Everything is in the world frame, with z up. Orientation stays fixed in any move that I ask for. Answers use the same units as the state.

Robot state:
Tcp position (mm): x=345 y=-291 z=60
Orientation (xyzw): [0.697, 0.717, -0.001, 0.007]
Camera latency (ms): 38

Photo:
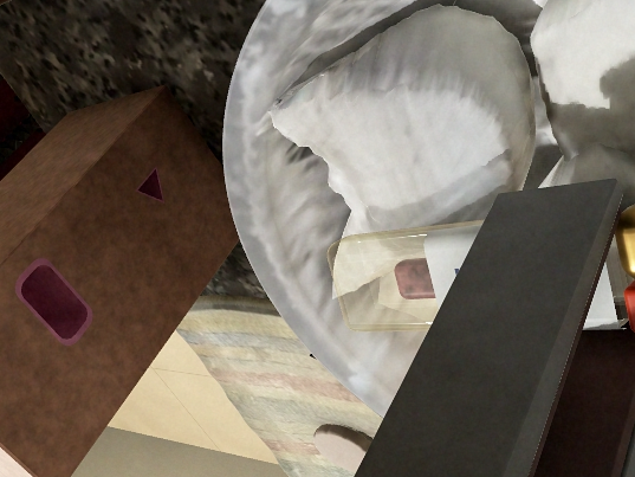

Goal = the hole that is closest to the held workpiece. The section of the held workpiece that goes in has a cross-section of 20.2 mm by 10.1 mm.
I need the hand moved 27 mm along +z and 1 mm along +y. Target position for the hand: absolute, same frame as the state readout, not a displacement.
x=345 y=-290 z=87
